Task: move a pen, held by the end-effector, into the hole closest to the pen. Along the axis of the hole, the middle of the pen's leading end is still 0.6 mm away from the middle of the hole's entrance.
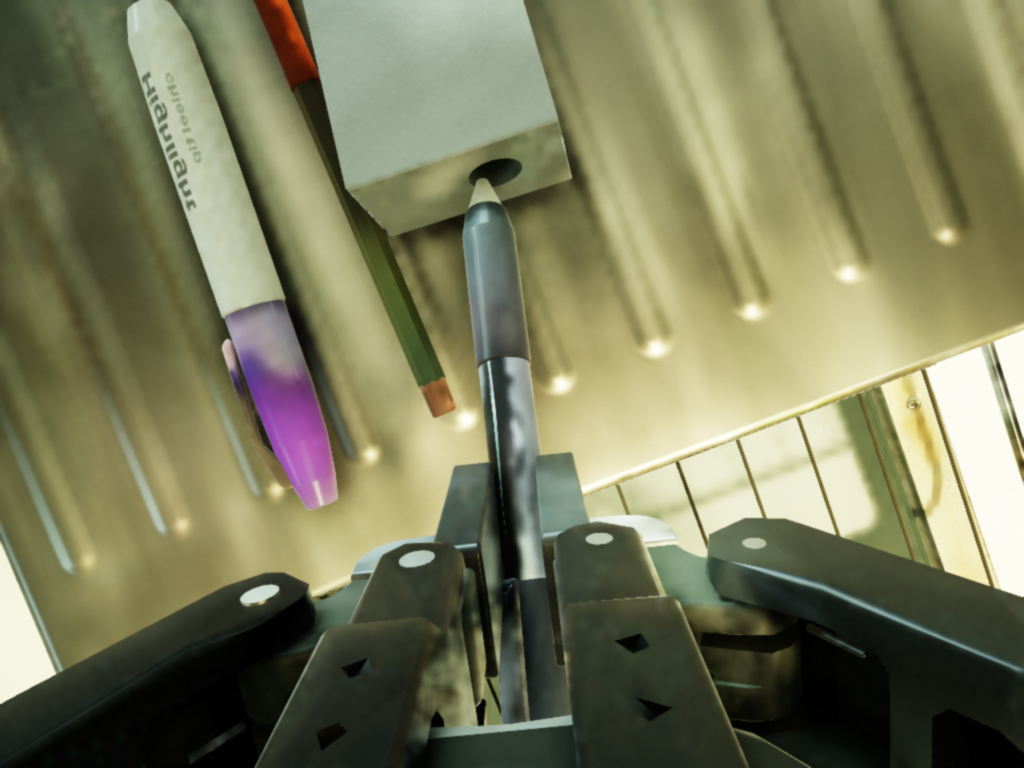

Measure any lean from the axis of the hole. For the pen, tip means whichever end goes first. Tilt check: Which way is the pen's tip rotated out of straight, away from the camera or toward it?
The tip is rotated 9° away from the camera.
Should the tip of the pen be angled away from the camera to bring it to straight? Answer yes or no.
no
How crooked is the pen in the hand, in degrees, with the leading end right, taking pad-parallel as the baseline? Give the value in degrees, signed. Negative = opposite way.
-1
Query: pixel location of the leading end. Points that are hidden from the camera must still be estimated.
[482, 180]
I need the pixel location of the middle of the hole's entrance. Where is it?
[495, 173]
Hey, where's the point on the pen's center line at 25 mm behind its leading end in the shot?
[494, 282]
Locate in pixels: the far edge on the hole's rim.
[498, 185]
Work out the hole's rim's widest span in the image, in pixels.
55
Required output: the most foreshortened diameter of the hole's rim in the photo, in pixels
26
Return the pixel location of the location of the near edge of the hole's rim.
[492, 160]
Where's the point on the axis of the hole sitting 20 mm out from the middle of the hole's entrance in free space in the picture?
[518, 257]
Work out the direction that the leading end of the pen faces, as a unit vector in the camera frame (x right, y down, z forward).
[-0.11, -0.93, 0.34]
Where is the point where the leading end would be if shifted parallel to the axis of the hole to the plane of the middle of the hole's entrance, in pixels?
[481, 178]
